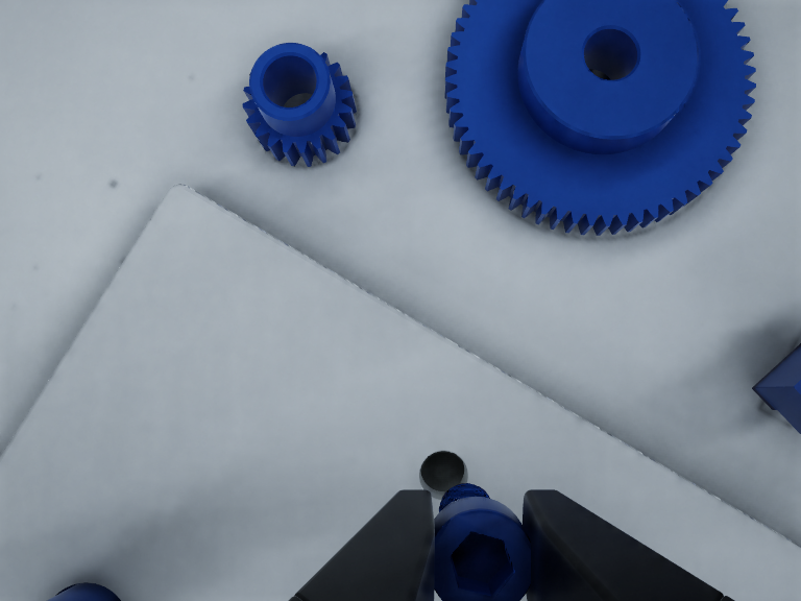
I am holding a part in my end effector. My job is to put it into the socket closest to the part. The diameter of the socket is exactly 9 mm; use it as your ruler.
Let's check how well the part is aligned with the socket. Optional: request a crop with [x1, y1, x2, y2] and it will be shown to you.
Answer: [380, 410, 540, 570]
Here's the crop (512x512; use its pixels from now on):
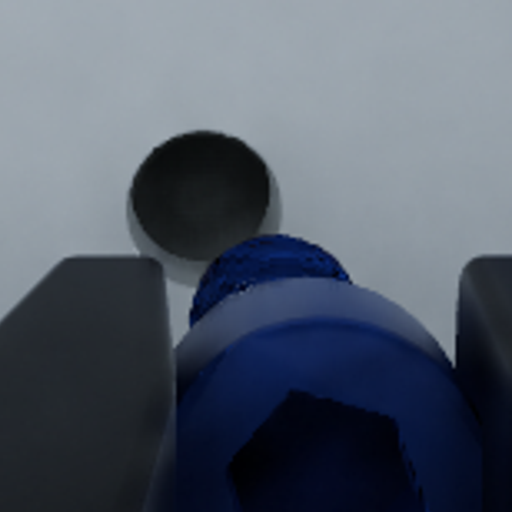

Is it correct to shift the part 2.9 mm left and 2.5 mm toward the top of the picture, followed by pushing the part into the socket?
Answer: Not yet. Tilt the part's rear end 5 degrees toward the top of the picture, pivoting on its leading end. Then make that move, and push it straight in.

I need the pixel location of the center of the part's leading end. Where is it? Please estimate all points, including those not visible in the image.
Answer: (274, 318)

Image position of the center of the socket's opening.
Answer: (203, 209)

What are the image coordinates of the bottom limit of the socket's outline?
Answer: (204, 287)

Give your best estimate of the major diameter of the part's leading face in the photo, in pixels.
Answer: 175 px

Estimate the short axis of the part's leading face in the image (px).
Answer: 170 px

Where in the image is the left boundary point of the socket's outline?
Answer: (127, 208)

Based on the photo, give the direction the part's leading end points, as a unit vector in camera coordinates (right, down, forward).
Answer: [0.01, 0.02, 1.00]

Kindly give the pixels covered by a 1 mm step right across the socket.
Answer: 16.9

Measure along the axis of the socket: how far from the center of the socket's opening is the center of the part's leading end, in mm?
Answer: Hard to tell when looking along the axis: about 19 to 37 mm. A look from the side would help.

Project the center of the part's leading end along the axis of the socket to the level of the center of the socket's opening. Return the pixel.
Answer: (253, 251)

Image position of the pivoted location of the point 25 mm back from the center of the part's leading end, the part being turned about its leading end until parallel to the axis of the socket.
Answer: (300, 401)
